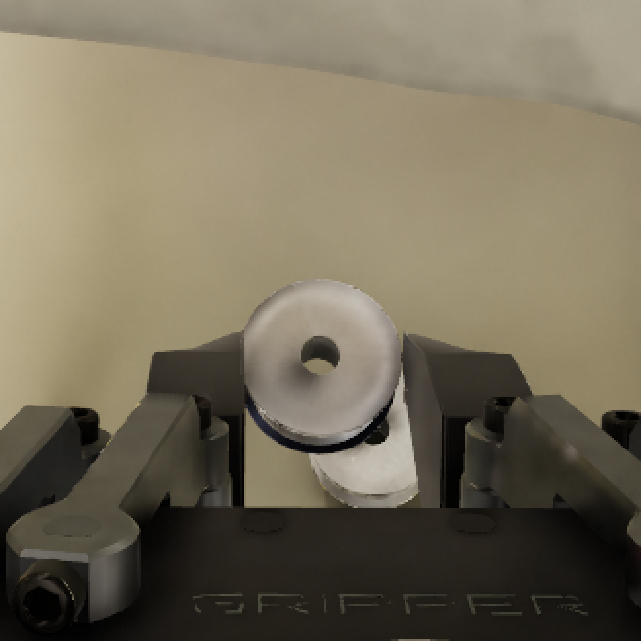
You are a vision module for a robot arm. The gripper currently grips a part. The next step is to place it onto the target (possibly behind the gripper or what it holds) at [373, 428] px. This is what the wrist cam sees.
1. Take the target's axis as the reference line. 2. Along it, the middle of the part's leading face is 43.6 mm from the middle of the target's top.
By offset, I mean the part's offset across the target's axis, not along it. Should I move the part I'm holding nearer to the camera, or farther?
I should move it farther.
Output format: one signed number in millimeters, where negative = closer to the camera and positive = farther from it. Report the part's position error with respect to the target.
-5.9
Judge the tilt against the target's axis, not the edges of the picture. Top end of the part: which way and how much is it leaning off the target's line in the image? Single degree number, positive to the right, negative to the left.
3.1°
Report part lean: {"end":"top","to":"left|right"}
{"end":"top","to":"right"}
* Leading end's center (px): [317, 377]
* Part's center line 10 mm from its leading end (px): [320, 356]
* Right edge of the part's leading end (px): [395, 381]
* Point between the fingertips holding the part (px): [318, 350]
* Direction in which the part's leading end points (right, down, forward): [0.00, 0.50, 0.86]
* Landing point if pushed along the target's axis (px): [320, 457]
